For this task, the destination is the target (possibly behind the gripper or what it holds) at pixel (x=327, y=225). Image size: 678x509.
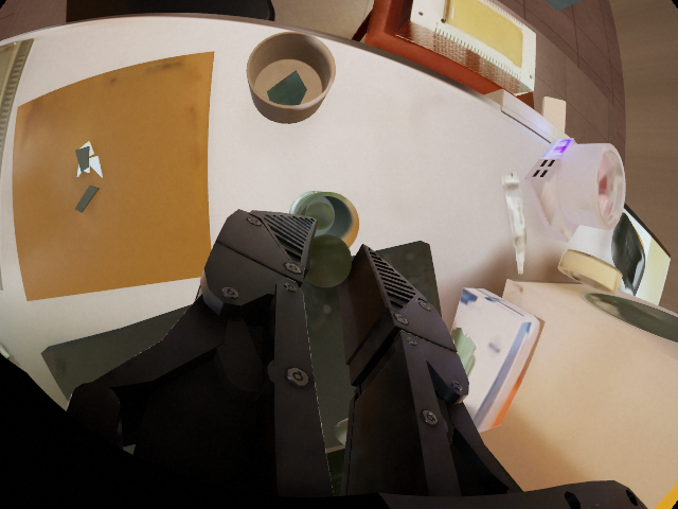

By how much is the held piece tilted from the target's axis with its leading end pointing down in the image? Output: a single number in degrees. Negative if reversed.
-1
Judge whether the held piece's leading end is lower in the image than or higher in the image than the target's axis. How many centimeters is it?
1.50 cm lower
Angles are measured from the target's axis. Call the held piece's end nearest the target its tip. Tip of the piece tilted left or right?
Right
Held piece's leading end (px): [326, 259]
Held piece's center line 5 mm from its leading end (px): [325, 262]
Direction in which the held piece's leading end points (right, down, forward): [0.06, -0.24, 0.97]
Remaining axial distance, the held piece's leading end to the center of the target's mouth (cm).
Hard to tell when looking along the axis: roughly 1.70 to 3.40 cm. A look from the side would settle it.
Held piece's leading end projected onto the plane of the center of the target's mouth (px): [320, 251]
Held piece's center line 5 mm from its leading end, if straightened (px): [328, 261]
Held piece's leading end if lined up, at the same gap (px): [334, 229]
